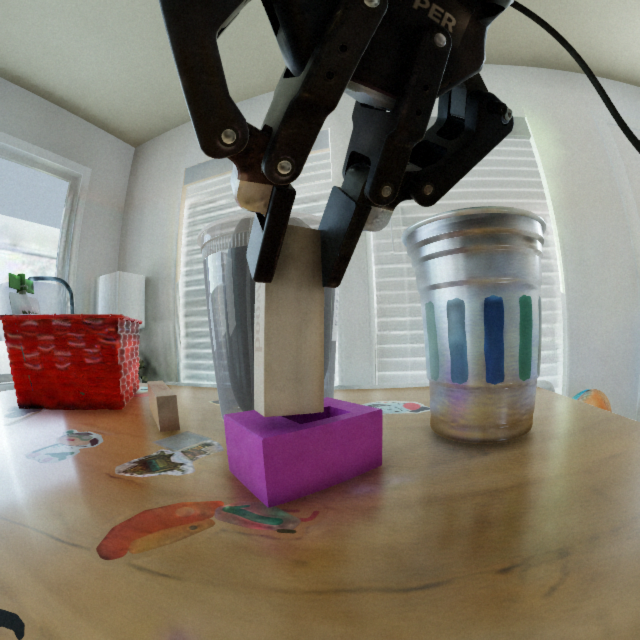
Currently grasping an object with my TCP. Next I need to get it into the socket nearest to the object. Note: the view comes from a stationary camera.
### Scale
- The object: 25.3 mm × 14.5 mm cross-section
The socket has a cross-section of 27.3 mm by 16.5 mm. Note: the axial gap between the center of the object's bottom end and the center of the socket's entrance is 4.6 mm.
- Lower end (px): (288, 411)
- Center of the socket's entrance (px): (316, 414)
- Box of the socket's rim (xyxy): [280, 406, 351, 424]
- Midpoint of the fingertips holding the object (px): (291, 272)
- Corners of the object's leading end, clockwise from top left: (253, 410), (308, 406), (324, 412), (264, 417)
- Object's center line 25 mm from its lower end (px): (288, 350)
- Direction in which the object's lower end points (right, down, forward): [0.00, 1.00, -0.09]
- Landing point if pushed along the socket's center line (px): (289, 422)
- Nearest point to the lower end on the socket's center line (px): (316, 404)
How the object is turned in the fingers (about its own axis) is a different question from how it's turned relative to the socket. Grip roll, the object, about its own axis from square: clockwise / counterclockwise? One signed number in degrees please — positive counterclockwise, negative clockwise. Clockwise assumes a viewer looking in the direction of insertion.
1
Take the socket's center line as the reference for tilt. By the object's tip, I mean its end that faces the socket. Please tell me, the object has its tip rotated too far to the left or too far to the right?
Too far to the left.
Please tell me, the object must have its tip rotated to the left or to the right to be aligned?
To the right.
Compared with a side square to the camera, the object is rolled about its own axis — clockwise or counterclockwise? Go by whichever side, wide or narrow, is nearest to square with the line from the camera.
Counterclockwise
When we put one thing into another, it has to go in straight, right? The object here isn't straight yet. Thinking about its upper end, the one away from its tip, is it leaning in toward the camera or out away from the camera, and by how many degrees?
Out away from the camera, 3 degrees.
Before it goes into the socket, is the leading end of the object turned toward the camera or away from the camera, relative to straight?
toward
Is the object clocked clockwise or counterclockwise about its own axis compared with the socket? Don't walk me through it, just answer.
Clockwise
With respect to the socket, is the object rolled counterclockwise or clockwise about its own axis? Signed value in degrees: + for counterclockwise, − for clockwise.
-9
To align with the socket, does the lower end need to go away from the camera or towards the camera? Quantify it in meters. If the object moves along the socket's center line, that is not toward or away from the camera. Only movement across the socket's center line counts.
0.011 m away
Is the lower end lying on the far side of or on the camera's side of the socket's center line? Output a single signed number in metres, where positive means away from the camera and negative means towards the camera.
-0.011
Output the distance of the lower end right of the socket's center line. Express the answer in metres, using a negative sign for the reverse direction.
-0.012
